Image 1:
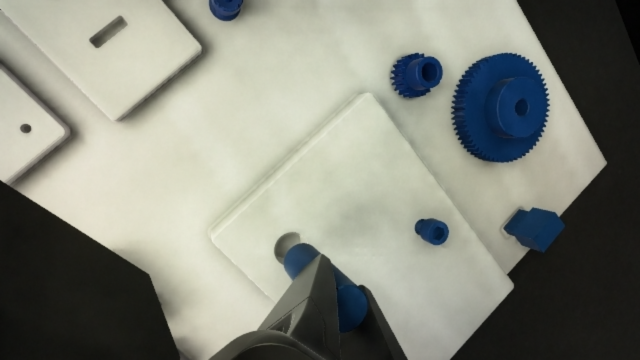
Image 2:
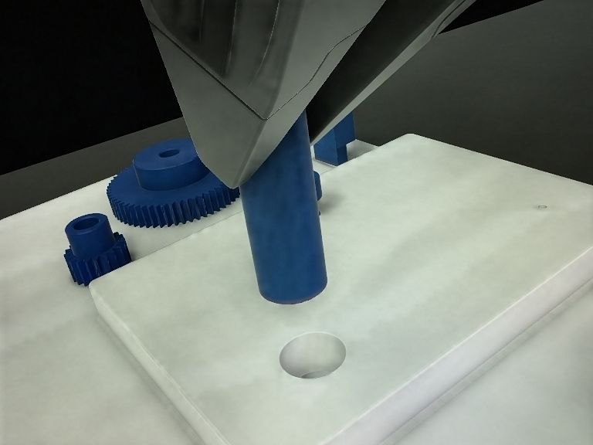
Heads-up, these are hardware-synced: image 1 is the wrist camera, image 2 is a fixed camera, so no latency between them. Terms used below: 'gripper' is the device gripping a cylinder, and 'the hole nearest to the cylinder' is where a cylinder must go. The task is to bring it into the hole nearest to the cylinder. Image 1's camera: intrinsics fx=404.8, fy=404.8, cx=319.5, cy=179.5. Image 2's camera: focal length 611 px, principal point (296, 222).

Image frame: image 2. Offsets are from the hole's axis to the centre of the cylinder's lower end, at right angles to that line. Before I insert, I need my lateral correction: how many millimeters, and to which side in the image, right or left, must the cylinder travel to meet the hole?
1.6 mm, right

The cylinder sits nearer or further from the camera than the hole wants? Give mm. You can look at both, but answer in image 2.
Nearer, 1.1 mm.
